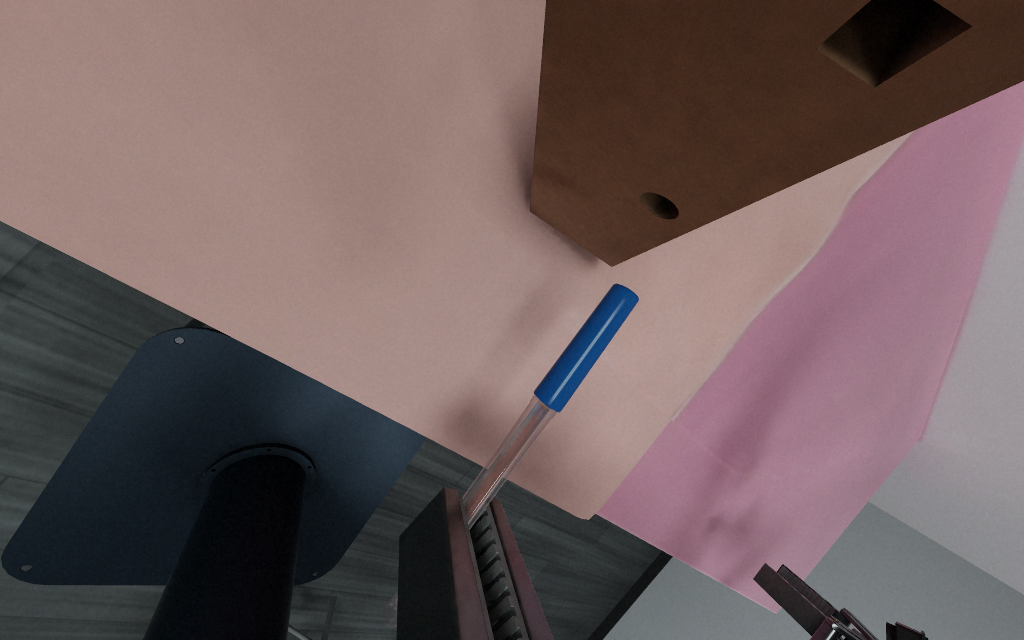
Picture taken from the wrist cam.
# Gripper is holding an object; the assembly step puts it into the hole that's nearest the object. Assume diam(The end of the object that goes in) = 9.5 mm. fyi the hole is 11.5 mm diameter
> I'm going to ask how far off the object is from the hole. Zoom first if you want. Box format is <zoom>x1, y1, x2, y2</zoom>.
<zoom>530, 130, 790, 390</zoom>
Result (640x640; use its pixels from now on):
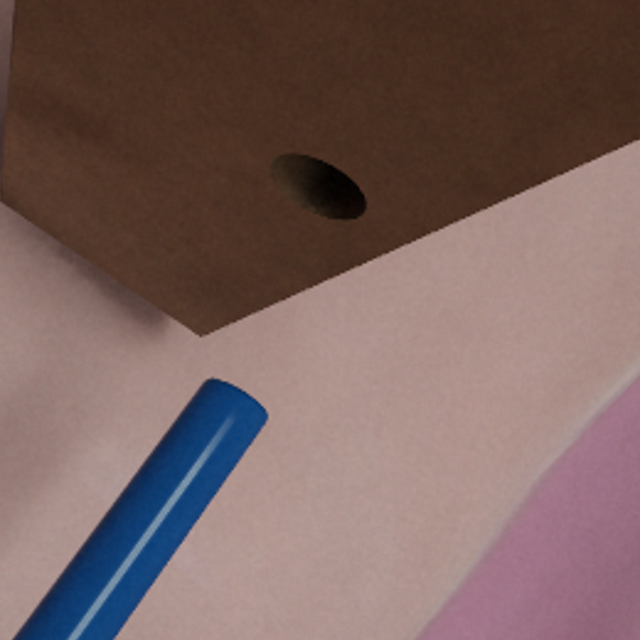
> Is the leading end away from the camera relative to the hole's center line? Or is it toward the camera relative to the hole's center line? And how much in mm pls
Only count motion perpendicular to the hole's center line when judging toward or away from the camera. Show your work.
Leading end at [239, 395], hole at [316, 187]
Gap along the axis ≈ 22.2 mm
Pushed straight in, it lands at [347, 239]
Its miss has a component of 30.6 px away from the camera
Scale that way ≈ 4.12 px/mm
Offset = 30.6 / 4.12 = 7.4 mm
So: Away, 7.4 mm
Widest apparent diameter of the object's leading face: 75 px
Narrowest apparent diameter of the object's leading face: 17 px
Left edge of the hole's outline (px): [270, 163]
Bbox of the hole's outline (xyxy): [269, 153, 366, 220]
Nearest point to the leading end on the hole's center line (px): [201, 354]
